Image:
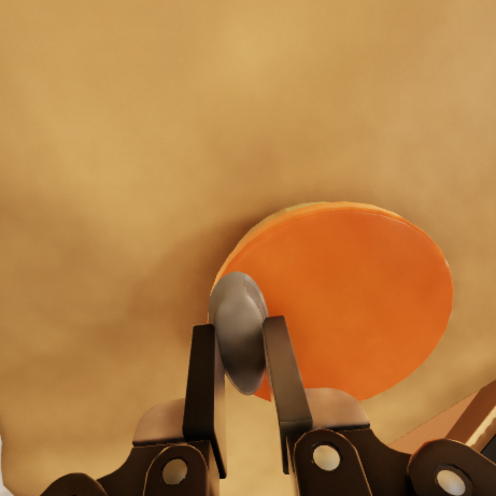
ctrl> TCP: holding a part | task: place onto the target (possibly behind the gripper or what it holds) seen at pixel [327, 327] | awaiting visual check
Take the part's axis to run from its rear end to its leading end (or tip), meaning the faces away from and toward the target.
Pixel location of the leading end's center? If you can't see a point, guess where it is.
(242, 340)
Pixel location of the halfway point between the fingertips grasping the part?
(242, 347)
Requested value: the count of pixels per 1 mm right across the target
3.2
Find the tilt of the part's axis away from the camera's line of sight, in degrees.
39
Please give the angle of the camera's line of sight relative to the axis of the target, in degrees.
40
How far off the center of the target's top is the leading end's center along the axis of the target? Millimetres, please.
2 mm
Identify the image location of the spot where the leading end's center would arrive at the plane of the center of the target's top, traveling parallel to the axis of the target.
(241, 336)
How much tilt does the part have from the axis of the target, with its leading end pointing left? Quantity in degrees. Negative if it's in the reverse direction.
0
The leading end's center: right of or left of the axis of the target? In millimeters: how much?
28 mm left
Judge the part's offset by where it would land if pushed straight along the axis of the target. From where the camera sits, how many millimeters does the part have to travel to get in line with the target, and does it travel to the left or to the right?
28 mm, to the right
